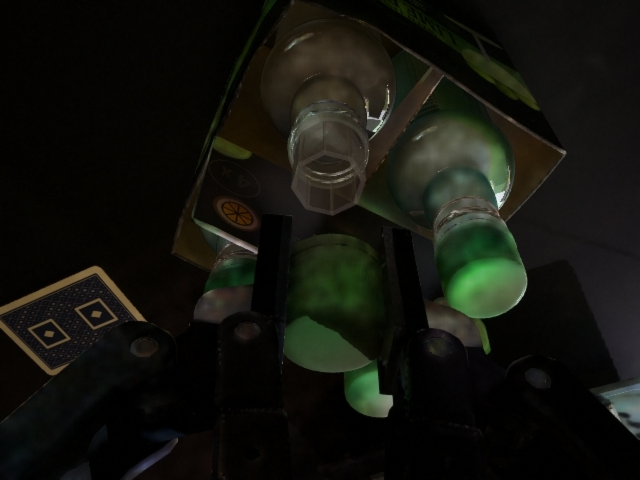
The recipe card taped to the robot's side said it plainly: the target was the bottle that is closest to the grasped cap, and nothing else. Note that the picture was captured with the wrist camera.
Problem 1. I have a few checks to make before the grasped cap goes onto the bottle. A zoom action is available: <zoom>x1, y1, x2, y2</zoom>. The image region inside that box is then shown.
<zoom>160, 70, 500, 410</zoom>
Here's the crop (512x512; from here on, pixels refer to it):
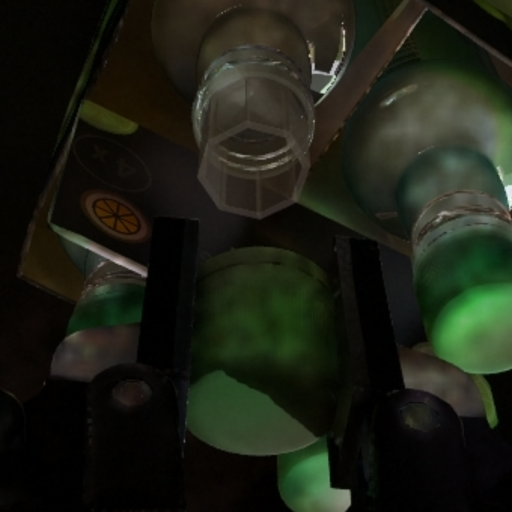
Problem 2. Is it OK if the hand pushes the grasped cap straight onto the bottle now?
No. Tilt the grasped cap's rear end 10.4 degrees to the near side, pivoting on its leading end. Shift the grasped cap 9.0 mm to the near side. Then slide it straight on.
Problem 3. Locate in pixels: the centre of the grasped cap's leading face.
(259, 299)
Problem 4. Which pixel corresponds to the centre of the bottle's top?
(253, 171)
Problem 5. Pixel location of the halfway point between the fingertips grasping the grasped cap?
(259, 273)
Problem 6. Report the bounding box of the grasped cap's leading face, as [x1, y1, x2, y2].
[184, 245, 335, 347]
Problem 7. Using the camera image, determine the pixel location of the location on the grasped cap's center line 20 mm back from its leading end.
(258, 396)
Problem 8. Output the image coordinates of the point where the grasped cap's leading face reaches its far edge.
(259, 347)
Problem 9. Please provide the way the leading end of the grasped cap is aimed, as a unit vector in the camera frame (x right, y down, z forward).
[0.02, -0.71, 0.71]
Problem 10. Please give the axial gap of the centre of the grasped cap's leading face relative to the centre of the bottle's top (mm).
26.8 mm
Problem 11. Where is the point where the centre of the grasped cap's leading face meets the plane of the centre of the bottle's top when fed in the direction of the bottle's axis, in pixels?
(258, 213)
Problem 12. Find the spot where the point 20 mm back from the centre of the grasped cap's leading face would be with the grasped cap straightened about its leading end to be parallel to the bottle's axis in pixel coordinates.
(260, 380)
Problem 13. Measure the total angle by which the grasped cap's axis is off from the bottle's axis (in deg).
10.5 degrees
